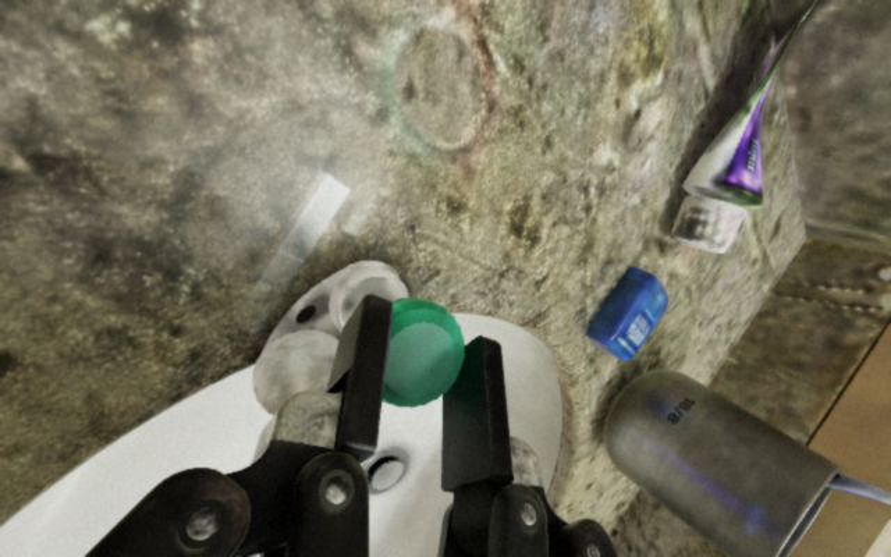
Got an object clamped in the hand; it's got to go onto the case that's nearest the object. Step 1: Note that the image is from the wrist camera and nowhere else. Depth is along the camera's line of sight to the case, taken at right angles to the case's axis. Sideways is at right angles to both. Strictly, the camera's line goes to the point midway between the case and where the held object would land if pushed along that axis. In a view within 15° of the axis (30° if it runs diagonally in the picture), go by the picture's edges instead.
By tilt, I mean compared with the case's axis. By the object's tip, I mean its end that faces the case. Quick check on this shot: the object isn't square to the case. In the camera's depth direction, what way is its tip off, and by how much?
Away from the camera, 14.0°
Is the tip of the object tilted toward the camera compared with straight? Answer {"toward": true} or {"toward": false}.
{"toward": false}
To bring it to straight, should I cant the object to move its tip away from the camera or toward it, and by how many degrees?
Tip toward the camera, 14.0°
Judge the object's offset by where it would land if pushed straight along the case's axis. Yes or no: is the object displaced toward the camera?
No
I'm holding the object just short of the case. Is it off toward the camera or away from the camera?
It's off away from the camera.
